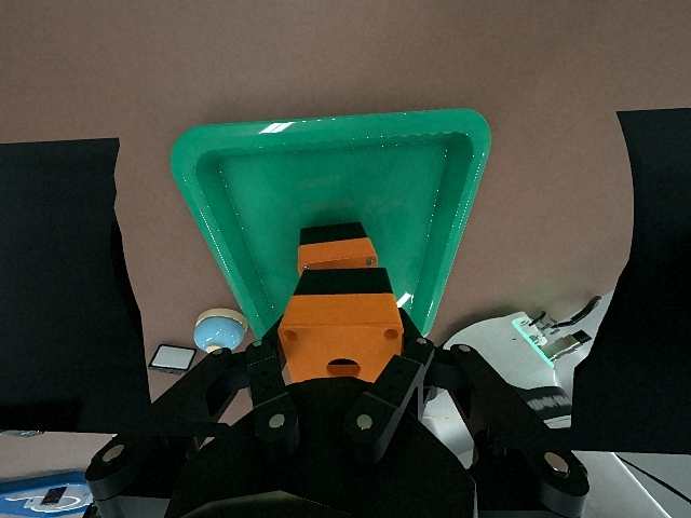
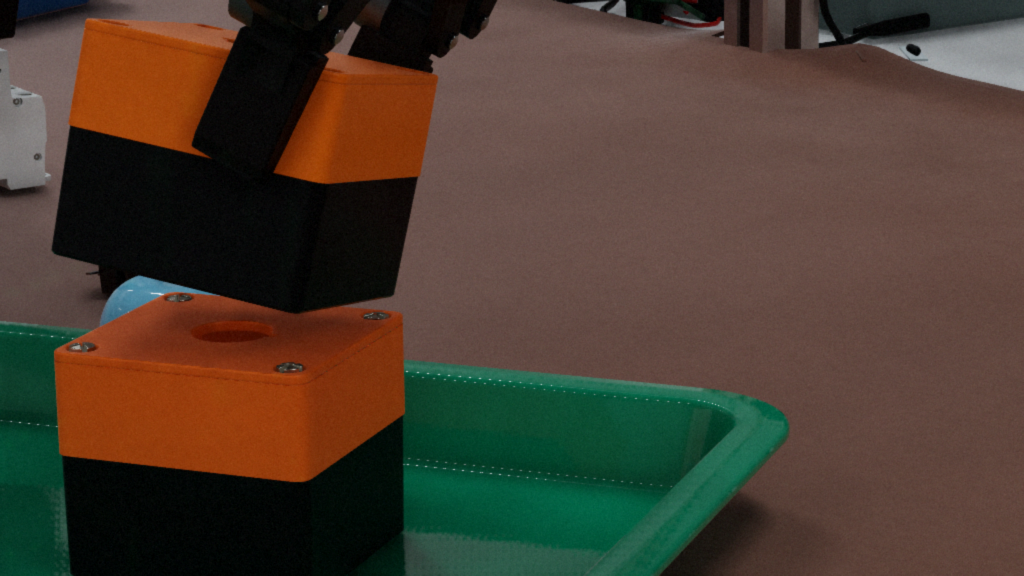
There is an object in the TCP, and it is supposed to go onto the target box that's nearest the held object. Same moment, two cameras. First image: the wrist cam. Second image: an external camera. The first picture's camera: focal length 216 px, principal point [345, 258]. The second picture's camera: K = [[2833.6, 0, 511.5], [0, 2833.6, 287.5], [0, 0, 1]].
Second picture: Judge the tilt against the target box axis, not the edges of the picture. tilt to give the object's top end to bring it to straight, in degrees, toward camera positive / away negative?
+5°

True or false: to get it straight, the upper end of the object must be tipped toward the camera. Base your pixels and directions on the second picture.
True

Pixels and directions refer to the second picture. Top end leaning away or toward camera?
away

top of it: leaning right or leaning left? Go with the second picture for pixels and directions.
right

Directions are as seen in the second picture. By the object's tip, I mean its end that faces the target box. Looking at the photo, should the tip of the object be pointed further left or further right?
It should be pointed further right.

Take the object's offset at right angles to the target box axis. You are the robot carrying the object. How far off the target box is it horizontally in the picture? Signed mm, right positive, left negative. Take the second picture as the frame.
-0.9 mm

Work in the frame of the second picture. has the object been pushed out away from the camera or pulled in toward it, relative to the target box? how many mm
pulled in toward the camera, 3.0 mm

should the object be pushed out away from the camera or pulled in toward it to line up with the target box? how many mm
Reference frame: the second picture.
pushed out away from the camera, 3.0 mm

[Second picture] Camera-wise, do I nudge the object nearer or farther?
farther
